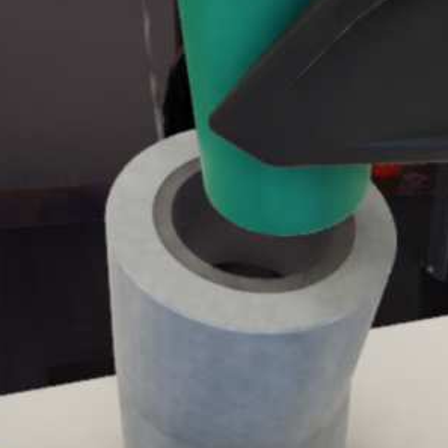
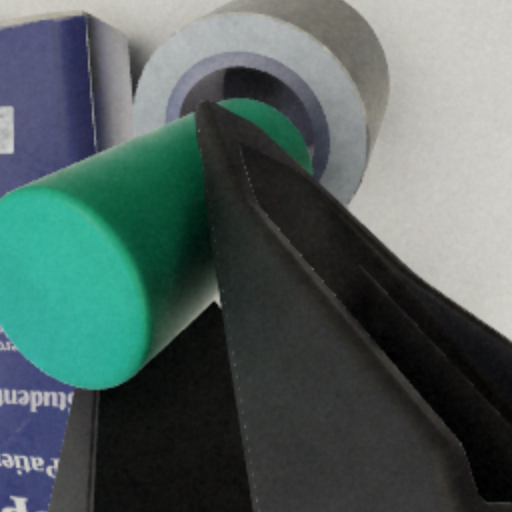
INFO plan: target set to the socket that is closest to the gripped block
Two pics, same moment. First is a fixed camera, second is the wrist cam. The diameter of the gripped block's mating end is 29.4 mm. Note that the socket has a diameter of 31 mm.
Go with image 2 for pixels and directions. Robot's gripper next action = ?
Swing the gripped block's rear end 7° right and 6° down in the image, pivoting on its leading end. Move the gripped block 3.6 mm left and 2.8 mm up in the image. Then push it straight in.
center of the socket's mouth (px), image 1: x=256, y=216
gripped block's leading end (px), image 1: x=287, y=180
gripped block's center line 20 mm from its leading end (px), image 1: x=283, y=82
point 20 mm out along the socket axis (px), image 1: x=268, y=129
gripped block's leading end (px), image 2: x=246, y=168
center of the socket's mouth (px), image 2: x=244, y=136
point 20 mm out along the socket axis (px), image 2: x=212, y=173
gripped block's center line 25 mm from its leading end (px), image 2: x=186, y=206
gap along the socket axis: 9.6 mm
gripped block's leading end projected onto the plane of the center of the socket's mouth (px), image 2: x=259, y=150
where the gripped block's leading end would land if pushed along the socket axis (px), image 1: x=280, y=218
